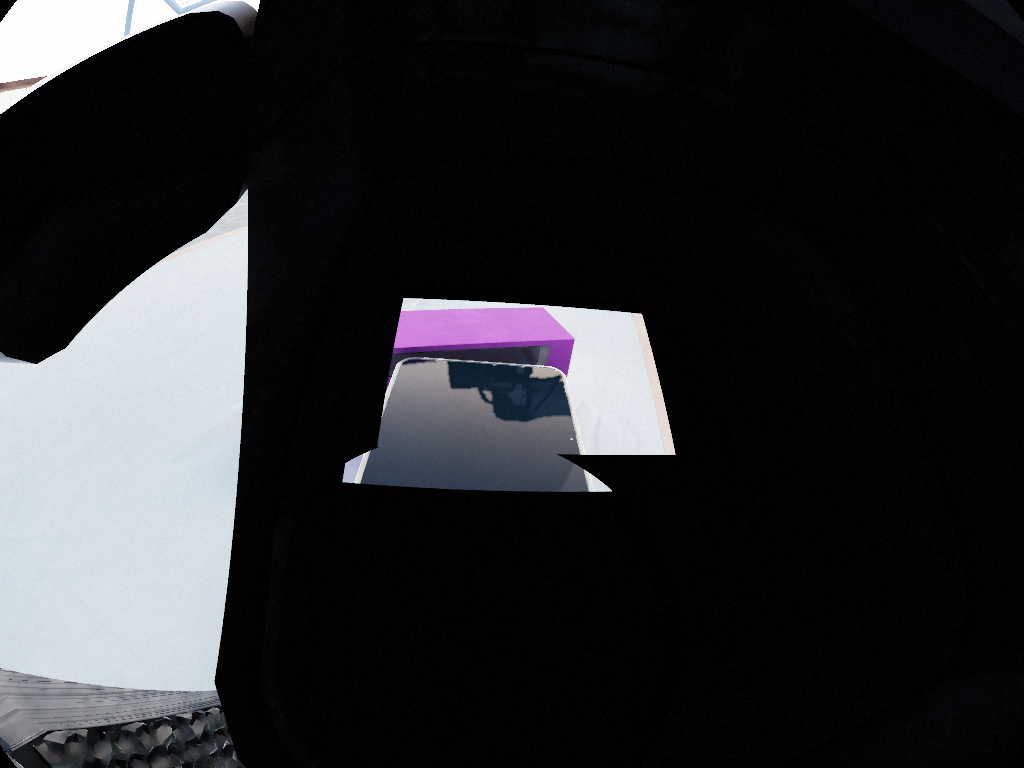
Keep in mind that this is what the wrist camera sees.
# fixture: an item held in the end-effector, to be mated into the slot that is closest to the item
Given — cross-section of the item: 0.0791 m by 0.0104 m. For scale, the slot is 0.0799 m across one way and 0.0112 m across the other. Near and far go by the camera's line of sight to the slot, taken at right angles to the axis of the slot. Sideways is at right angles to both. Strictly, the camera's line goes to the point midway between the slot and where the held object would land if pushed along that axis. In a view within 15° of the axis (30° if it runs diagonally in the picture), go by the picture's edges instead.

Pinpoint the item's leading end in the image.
[481, 369]

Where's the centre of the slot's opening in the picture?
[464, 360]

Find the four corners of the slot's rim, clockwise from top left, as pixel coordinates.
[382, 355], [540, 346], [537, 365], [383, 376]

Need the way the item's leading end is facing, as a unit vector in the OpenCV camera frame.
[-0.03, -0.54, 0.84]

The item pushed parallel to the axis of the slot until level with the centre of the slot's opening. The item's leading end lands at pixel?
[476, 359]

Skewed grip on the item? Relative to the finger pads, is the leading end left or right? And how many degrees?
1° right

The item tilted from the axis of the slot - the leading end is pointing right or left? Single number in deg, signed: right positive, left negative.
16

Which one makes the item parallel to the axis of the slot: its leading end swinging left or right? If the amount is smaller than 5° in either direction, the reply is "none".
left

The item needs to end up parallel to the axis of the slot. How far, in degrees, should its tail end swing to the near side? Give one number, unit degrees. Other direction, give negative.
-7

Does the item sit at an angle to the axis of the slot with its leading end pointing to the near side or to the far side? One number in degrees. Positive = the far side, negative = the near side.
7

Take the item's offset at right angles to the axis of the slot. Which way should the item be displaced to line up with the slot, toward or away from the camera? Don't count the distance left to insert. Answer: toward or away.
toward

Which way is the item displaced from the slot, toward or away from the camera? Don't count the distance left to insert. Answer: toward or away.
away

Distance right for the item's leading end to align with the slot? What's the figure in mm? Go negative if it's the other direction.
-5.4

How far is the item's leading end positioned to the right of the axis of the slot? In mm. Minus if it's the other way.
5.4
